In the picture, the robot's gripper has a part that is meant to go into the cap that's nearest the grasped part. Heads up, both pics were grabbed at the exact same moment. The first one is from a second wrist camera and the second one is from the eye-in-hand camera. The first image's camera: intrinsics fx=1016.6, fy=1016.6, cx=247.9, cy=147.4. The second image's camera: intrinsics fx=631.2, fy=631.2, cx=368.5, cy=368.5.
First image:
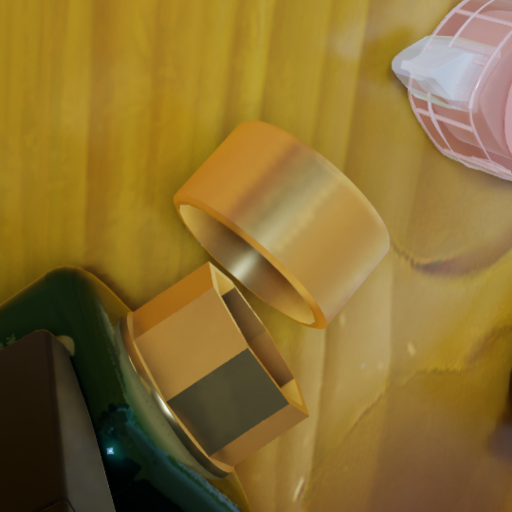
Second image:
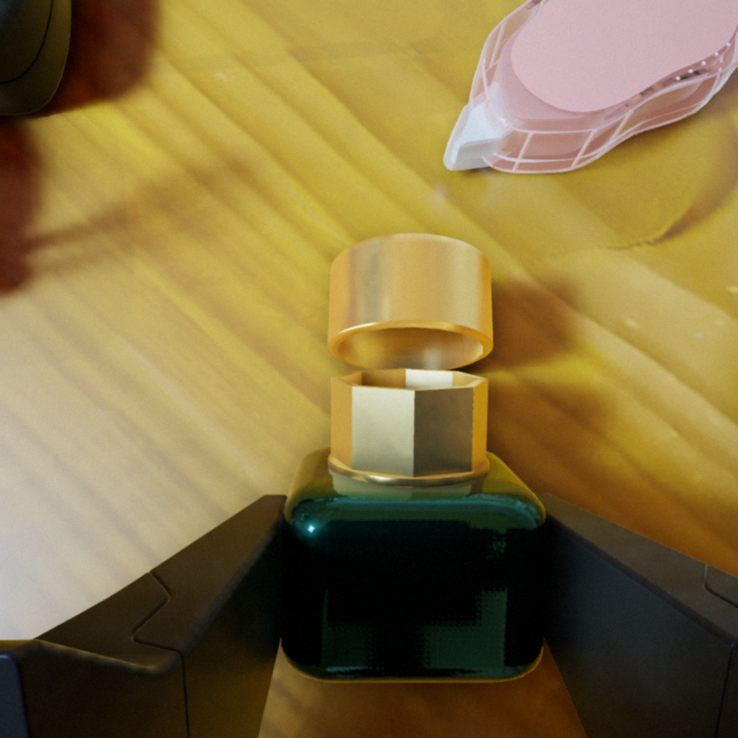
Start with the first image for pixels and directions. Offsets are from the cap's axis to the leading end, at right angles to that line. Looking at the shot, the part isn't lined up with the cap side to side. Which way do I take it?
Left

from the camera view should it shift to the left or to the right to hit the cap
to the left

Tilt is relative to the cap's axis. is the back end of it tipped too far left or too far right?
left

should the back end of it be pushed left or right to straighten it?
right

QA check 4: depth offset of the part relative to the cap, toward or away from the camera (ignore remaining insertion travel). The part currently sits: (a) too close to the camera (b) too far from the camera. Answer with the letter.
a

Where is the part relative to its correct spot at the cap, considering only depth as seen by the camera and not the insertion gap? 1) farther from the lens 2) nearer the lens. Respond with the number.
2

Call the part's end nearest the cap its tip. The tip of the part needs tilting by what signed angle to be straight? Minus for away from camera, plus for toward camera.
-16°

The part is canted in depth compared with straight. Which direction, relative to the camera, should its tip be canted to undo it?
Away from the camera

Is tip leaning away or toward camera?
toward
